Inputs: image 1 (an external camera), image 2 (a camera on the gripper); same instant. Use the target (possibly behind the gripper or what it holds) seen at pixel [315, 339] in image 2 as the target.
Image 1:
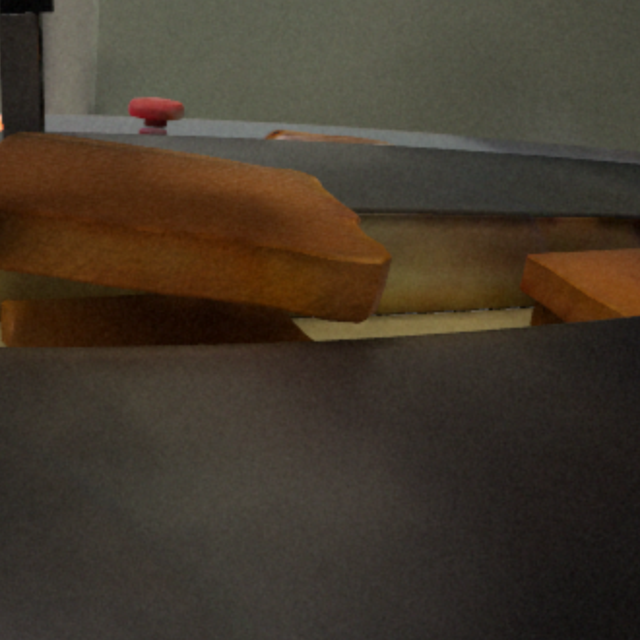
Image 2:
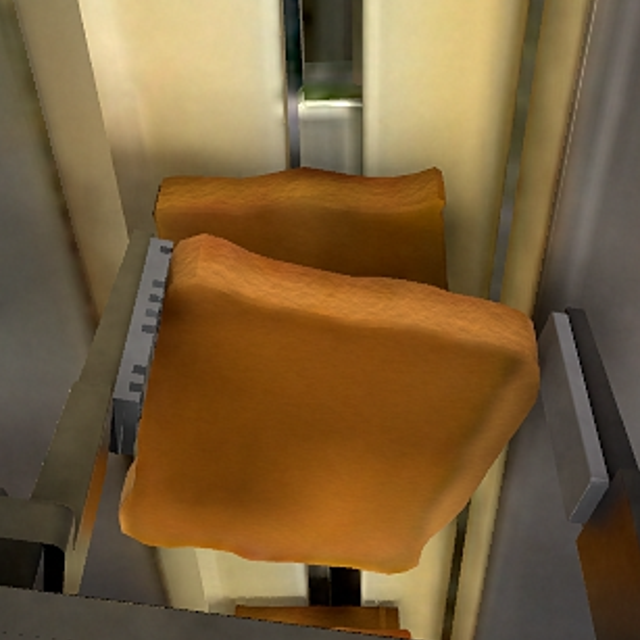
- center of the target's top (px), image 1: [170, 343]
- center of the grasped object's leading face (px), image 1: [162, 236]
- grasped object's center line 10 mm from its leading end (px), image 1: [168, 196]
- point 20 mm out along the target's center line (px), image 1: [178, 269]
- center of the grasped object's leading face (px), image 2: [312, 412]
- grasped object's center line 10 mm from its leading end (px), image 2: [310, 449]
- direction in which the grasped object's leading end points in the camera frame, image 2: [0.05, -0.78, 0.63]
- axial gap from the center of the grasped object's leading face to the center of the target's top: 28.3 mm
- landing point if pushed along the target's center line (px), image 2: [316, 324]
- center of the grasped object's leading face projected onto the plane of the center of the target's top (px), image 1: [151, 343]
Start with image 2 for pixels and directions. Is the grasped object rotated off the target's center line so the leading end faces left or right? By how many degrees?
1 degree right
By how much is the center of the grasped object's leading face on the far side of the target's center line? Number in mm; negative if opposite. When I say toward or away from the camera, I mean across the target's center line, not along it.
-4.9
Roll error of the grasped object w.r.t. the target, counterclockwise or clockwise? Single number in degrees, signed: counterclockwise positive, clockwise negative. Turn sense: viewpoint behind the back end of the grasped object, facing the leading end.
-18
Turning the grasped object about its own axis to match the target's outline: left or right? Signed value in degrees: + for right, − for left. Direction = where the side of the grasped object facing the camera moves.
-18
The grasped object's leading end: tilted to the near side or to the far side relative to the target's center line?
near side
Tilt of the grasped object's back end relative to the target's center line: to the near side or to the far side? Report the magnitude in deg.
3 degrees to the far side
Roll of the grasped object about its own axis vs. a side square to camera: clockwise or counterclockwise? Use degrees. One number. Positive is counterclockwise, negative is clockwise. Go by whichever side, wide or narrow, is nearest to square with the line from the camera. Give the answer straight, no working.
-12
